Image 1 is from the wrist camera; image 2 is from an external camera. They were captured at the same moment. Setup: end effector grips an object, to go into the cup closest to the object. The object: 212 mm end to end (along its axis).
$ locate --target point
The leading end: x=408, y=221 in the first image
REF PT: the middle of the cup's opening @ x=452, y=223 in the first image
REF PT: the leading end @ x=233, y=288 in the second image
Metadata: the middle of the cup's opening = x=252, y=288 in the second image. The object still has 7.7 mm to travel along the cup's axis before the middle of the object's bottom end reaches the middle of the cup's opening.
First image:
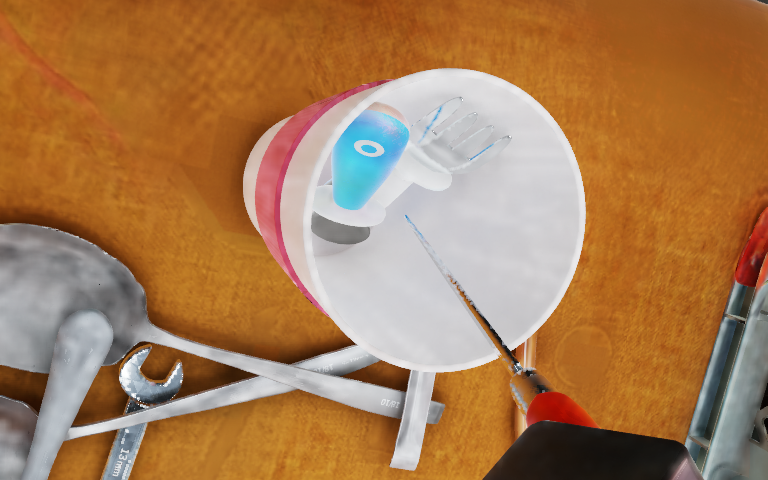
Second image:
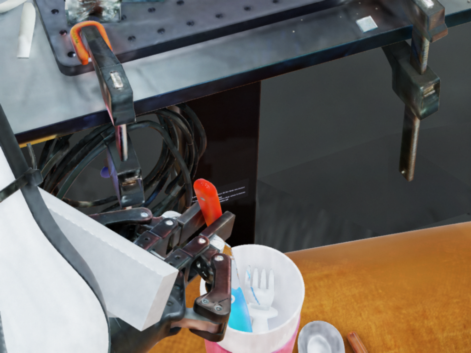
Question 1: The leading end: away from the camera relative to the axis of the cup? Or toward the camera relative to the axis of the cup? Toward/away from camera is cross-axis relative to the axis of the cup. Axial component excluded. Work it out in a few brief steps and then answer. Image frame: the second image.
The second image: leading end at x=233, y=288, cup at x=252, y=288
The first image: leading end at x=408, y=221, cup at x=452, y=223
Let g be the gap along the axis, d the offset away from the second image's camera, and s the offset to the right in the second image
s ≈ -15.6 mm
In the second image it looks -0.6 mm out along the axis: 0.52 g + 0.86 d + 0.01 s = -0.6
In the first image it looks 2.3 mm across the axis (down is positive): -0.98 d + 0.17 s = 2.3
Solving: g = 7.5 mm, d = -5.1 mm
Answer: toward
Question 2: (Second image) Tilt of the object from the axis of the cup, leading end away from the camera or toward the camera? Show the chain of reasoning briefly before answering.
Leading end at x=233, y=288
50 mm back along its center line: x=227, y=267
If it were straight, that would be at x=234, y=256
The difference has a component of 10.2 px toward the camera
At about 1.05 px/mm, that's 10.2 / 1.05 = 9.7 mm
Its tail end leans asin(9.7 / 50) = 11° that way, so its leading end points away from the camera
Answer: away
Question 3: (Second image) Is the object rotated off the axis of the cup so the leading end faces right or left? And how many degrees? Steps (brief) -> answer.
Leading end at x=233, y=288
50 mm back along its center line: x=227, y=267
If it were straight, that would be at x=234, y=256
The difference has a component of 6.4 px left
At about 1.24 px/mm, that's 6.4 / 1.24 = 5.2 mm
Its tail end leans asin(5.2 / 50) = 6° that way, so its leading end points right
Answer: right, 6°
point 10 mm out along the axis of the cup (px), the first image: x=465, y=227
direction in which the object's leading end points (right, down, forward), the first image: [-0.14, -0.25, 0.96]
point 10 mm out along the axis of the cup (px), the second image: x=252, y=282
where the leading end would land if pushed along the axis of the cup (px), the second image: x=233, y=293
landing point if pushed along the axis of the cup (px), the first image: x=399, y=218
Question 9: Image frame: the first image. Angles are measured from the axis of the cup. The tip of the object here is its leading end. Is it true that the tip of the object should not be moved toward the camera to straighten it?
No
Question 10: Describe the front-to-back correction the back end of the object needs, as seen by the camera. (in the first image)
Leaning away from the camera
